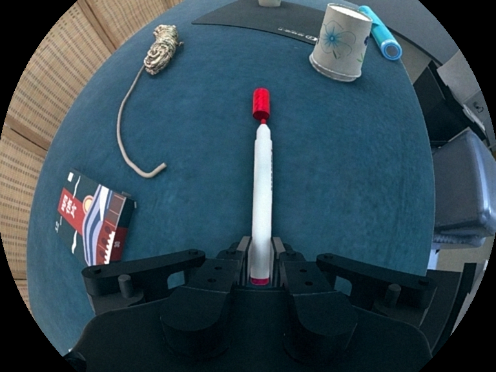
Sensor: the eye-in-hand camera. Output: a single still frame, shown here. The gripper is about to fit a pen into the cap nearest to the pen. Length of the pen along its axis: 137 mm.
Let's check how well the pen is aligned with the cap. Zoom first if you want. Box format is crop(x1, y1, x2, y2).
crop(220, 70, 320, 170)
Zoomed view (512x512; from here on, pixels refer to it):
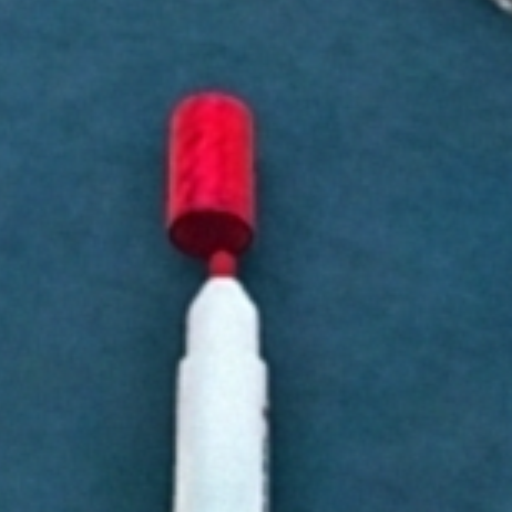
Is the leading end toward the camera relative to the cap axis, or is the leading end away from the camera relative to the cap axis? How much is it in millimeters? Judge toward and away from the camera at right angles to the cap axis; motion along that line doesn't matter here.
Toward, 1.6 mm
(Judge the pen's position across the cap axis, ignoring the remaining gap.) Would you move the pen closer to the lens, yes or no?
No
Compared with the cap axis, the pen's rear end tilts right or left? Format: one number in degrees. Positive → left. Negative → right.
-0.4
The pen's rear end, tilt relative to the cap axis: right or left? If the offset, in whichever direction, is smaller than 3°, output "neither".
neither
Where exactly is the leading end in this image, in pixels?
(222, 255)
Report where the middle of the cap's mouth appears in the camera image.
(210, 236)
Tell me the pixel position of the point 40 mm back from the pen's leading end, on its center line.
(221, 456)
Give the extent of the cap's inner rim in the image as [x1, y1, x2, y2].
[173, 213, 248, 257]
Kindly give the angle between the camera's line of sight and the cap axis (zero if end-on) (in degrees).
51.9°
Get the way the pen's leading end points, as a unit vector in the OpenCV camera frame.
[0.04, -0.96, 0.27]
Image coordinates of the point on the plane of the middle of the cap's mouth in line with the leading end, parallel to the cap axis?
(222, 231)
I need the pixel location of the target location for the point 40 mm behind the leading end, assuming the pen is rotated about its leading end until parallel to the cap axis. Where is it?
(219, 457)
